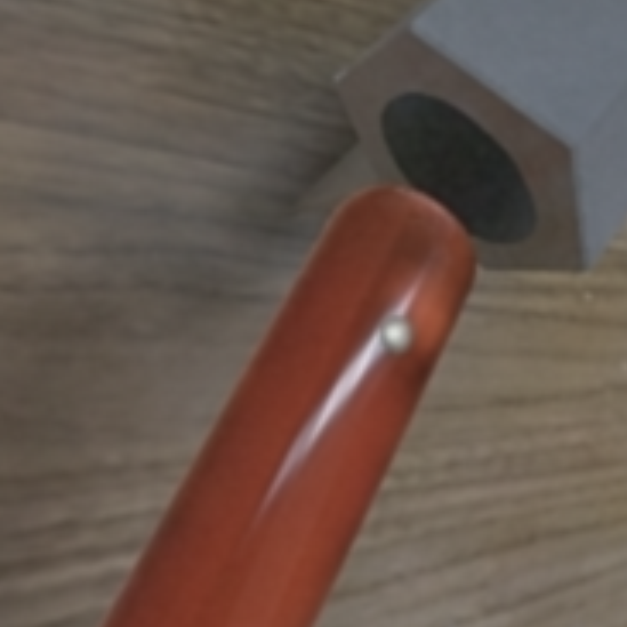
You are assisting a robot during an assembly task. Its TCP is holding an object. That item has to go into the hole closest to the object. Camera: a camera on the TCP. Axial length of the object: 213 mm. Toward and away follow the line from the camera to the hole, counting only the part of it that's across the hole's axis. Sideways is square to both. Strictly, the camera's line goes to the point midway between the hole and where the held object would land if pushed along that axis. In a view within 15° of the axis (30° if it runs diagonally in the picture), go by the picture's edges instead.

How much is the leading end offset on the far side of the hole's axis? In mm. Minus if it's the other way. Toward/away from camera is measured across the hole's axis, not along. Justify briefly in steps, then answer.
Leading end at (426, 206), hole at (455, 174)
Gap along the axis ≈ 6.2 mm
Pushed straight in, it lands at (463, 165)
Its miss has a component of 12.2 px nearer to the camera
Scale that way ≈ 4.93 px/mm
Offset = 12.2 / 4.93 = 2.5 mm
Answer: -2.5
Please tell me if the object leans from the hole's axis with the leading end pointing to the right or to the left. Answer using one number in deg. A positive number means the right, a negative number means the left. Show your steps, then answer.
Leading end at (426, 206)
30 mm back along its center line: (270, 512)
If it were straight, that would be at (193, 461)
The difference has a component of 89.7 px to the right
At about 12.74 px/mm, that's 89.7 / 12.74 = 7.0 mm
Its back end leans asin(7.0 / 30) = 13° that way, so its leading end points to the left
Answer: -13
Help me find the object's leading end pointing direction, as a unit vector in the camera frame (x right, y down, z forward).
[0.40, -0.83, 0.38]
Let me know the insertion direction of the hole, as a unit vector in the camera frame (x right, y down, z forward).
[0.60, -0.71, 0.37]
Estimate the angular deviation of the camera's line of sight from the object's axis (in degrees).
63
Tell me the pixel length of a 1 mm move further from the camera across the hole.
4.7
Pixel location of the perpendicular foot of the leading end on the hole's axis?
(419, 214)
